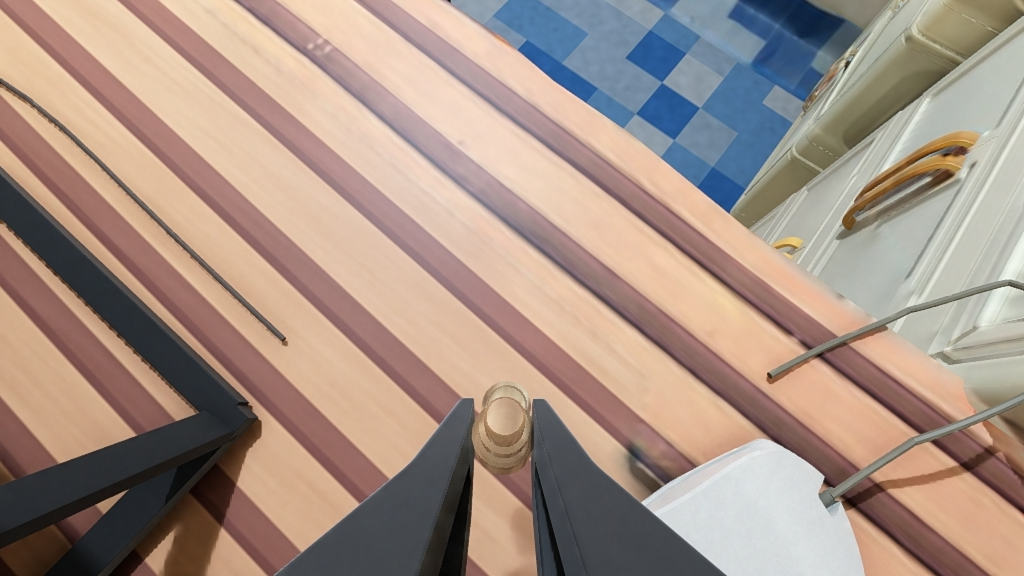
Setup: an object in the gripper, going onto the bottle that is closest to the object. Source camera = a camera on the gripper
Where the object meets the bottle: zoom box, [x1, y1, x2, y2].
[400, 330, 620, 550]
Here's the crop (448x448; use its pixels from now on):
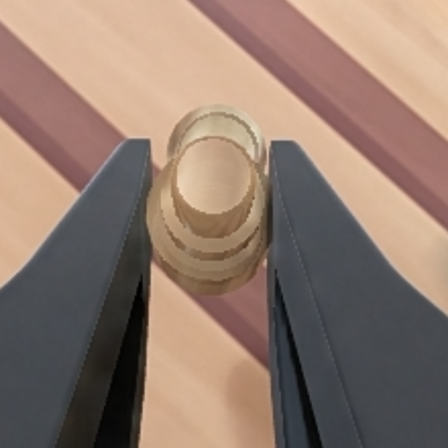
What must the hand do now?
Tilt the object's tail end 13.3 degrees toward the bottom of the picture, pivoting on its leading end. Shift the object 1.0 mm to the right and 9.1 mm toward the top of the picture. Then push it straight on.
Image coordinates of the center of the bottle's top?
[218, 153]
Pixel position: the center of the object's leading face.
[210, 232]
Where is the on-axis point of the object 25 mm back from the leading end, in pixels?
[212, 185]
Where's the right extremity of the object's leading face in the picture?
[270, 232]
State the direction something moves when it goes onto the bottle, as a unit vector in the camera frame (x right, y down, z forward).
[-0.03, 0.25, 0.97]
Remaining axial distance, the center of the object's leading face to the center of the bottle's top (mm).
Unclear when looking along the axis: roughly 4 to 18 mm. A side view would help.
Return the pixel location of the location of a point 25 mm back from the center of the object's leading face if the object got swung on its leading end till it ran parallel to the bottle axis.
[213, 250]
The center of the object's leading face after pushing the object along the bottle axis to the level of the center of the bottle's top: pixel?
[210, 228]
